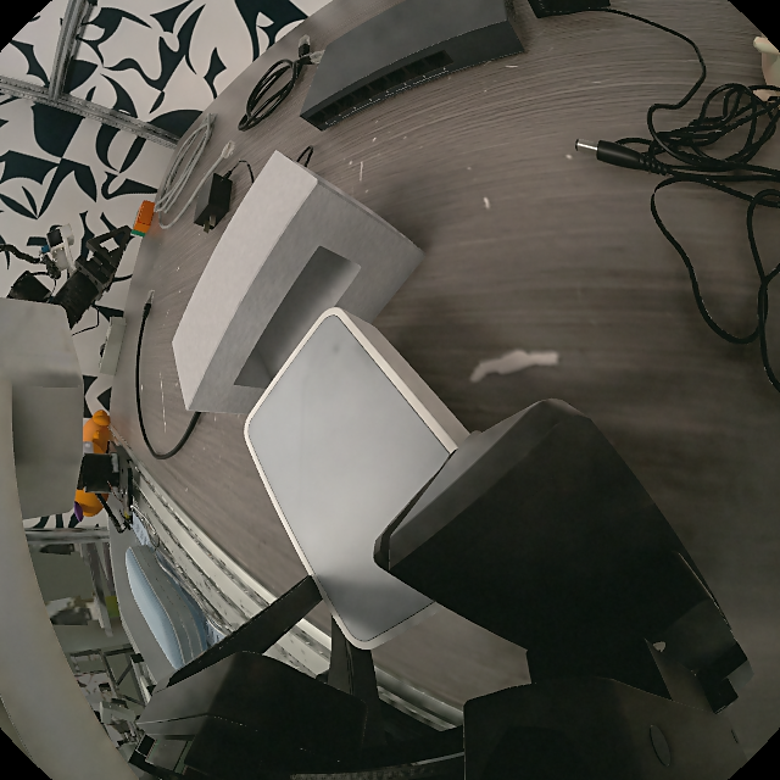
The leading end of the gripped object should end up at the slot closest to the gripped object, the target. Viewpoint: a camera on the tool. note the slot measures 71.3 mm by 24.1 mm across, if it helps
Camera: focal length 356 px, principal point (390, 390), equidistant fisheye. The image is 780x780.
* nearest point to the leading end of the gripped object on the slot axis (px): (306, 349)
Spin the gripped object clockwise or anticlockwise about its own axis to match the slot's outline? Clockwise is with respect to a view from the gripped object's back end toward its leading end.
anticlockwise
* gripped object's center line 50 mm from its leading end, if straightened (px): (357, 474)
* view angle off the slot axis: 45 degrees
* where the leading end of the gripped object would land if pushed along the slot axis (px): (288, 351)
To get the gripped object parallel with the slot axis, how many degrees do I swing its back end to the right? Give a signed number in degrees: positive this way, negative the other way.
-1
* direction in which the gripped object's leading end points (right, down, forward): [-0.53, -0.67, 0.52]
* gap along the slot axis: 14.3 mm
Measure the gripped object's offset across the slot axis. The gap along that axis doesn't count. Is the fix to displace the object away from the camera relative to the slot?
No
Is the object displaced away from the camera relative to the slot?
Yes
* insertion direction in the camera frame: [-0.52, -0.71, 0.48]
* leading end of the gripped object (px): (300, 374)
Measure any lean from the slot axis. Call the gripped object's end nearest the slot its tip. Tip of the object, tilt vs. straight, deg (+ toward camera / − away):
-3°
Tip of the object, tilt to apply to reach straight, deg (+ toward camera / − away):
3°
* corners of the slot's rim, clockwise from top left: (319, 245), (363, 267), (276, 390), (232, 384)
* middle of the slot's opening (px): (293, 327)
